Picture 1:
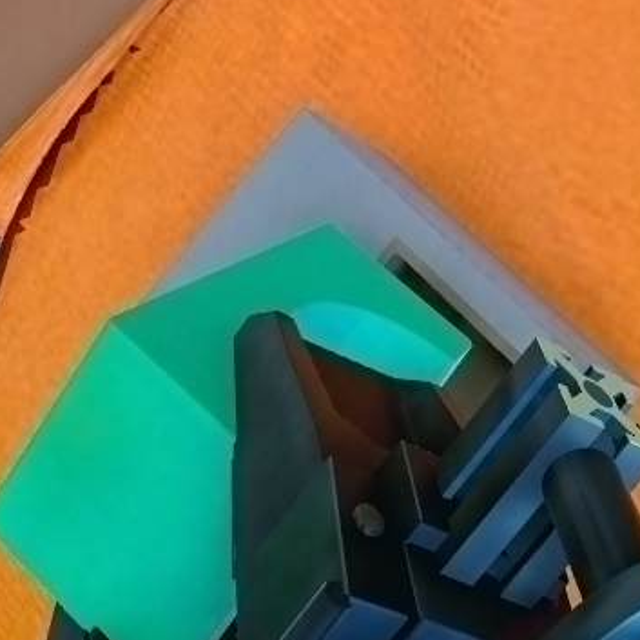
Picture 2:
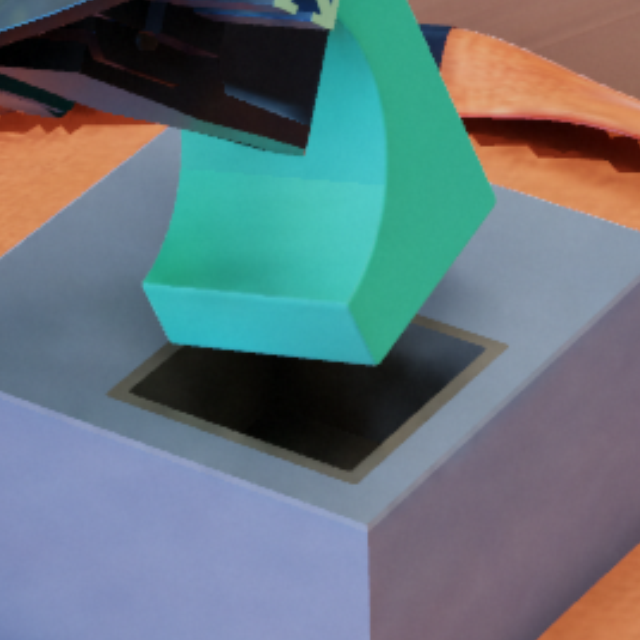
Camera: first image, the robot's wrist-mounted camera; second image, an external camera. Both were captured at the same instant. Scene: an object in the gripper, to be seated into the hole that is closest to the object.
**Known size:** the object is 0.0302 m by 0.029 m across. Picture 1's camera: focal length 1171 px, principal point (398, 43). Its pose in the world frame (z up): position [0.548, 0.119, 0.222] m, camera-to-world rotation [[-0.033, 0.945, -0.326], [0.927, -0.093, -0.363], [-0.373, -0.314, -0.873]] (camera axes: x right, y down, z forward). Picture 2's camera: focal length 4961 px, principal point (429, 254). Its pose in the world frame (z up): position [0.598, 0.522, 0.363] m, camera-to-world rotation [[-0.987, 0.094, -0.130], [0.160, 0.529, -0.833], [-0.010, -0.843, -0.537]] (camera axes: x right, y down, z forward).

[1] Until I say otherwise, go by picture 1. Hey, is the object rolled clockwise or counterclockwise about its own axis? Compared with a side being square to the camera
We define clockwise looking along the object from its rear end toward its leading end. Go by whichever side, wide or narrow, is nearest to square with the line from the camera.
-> counterclockwise

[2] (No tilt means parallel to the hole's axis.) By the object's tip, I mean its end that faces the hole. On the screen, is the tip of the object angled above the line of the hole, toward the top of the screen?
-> Yes

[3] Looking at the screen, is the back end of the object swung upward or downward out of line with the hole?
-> downward

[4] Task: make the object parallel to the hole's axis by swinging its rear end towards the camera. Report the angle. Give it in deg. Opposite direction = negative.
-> -4

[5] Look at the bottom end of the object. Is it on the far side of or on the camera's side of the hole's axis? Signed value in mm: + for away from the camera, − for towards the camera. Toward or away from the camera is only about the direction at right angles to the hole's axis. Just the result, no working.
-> 4.8

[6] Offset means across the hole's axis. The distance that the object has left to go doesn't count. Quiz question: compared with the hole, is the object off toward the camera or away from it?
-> Away from it

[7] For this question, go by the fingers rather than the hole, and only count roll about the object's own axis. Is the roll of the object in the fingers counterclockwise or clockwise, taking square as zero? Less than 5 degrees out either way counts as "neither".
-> neither

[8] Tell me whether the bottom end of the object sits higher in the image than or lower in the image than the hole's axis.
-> higher

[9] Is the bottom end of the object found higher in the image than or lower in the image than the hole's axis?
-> higher
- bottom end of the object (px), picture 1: (347, 354)
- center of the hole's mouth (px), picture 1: (396, 385)
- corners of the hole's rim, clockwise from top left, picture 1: (395, 251), (525, 375), (397, 530), (277, 395)
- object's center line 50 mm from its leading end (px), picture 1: (179, 476)
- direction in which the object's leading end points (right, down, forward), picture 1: [0.34, -0.03, 0.94]
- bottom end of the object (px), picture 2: (335, 274)
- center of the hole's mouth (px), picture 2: (308, 370)
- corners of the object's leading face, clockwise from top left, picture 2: (295, 184), (500, 201), (377, 370), (171, 347)
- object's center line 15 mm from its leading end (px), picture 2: (288, 176)
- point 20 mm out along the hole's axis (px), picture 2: (304, 224)
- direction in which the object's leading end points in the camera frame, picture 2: [0.35, 0.75, 0.56]
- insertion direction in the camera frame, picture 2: [0.01, 0.84, 0.54]
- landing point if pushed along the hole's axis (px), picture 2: (337, 346)
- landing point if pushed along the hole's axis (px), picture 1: (372, 359)
